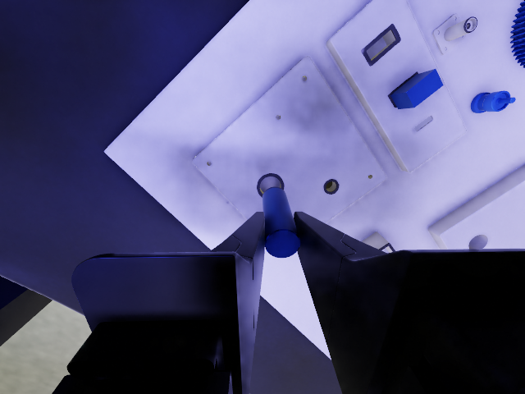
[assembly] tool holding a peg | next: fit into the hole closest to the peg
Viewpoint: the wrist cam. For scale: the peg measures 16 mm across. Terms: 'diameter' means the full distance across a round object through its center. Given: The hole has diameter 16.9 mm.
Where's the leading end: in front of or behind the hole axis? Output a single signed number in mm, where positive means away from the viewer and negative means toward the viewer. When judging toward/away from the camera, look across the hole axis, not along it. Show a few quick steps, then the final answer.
Leading end at (274, 197), hole at (270, 186)
Gap along the axis ≈ 30.4 mm
Pushed straight in, it lands at (270, 185)
Its miss has a component of 1.9 px toward the viewer
Scale that way ≈ 1.2 px/mm
Offset = 1.9 / 1.2 = 1.6 mm
Answer: -1.6
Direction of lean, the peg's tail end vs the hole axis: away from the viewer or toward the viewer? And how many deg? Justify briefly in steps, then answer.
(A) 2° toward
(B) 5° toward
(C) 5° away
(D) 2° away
If it were straight, the peg would be seen about 20° from end-on
It's seen about 25° from end-on
Its tail end leans 25 - 20 = 5° away from the viewer, so its leading end points toward the viewer
Answer: C
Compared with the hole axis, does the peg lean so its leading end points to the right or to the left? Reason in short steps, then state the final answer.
Leading end at (274, 197)
30 mm back along its center line: (278, 221)
If it were straight, that would be at (279, 216)
The difference has a component of 2.5 px to the left
At about 1.9 px/mm, that's 2.5 / 1.9 = 1.3 mm
Its tail end leans asin(1.3 / 30) = 2° that way, so its leading end points to the right
Answer: Right
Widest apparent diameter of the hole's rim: 22 px
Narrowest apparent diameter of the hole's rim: 20 px
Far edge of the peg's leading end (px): (277, 208)
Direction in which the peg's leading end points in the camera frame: [-0.02, -0.42, 0.91]
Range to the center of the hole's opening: 16.9 cm
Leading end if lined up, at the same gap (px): (274, 200)
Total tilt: 6°
